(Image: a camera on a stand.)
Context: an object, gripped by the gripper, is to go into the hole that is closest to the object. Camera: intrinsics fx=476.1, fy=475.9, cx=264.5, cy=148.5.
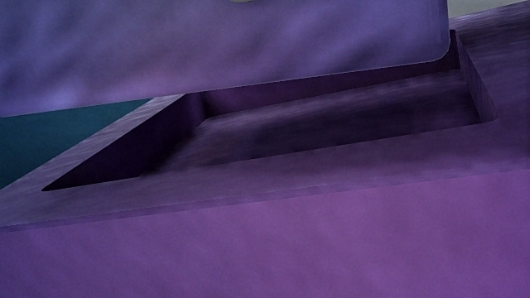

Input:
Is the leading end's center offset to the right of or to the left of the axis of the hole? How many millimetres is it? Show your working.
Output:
Leading end at [256, 62], hole at [283, 95]
Gap along the axis ≈ 8.7 mm
Pushed straight in, it lands at [267, 102]
Its miss has a component of 17.6 px left
Scale that way ≈ 4.65 px/mm
Offset = 17.6 / 4.65 = 3.8 mm
Final answer: 3.8 mm left

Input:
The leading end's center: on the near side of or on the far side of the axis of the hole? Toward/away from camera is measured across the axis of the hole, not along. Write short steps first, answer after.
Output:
Leading end at [256, 62], hole at [283, 95]
Gap along the axis ≈ 8.7 mm
Pushed straight in, it lands at [267, 102]
Its miss has a component of 2.4 px to the near side
Scale that way ≈ 1.02 px/mm
Offset = 2.4 / 1.02 = 2.4 mm
Final answer: Near side

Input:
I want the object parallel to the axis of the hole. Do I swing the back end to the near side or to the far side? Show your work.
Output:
If it were straight, the object would be seen about 82° from end-on
It's seen about 85° from end-on
Its back end leans 85 - 82 = 3° to the far side, so its leading end points to the near side
Final answer: Near side

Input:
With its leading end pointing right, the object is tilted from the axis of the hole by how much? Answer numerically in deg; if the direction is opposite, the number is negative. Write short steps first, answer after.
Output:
Leading end at [256, 62]
10 mm back along its center line: [247, 13]
If it were straight, that would be at [243, 14]
The difference has a component of 4.8 px right
At about 4.97 px/mm, that's 4.8 / 4.97 = 1.0 mm
Its back end leans asin(1.0 / 10) = 6° that way, so its leading end points left
Final answer: -6

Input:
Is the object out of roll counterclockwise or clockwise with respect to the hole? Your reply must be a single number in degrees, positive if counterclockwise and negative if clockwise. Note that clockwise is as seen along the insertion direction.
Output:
-1

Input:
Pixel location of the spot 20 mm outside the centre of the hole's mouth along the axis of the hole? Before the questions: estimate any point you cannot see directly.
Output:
[259, 2]

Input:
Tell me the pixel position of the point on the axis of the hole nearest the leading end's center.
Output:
[273, 56]

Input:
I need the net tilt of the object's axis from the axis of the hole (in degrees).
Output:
6
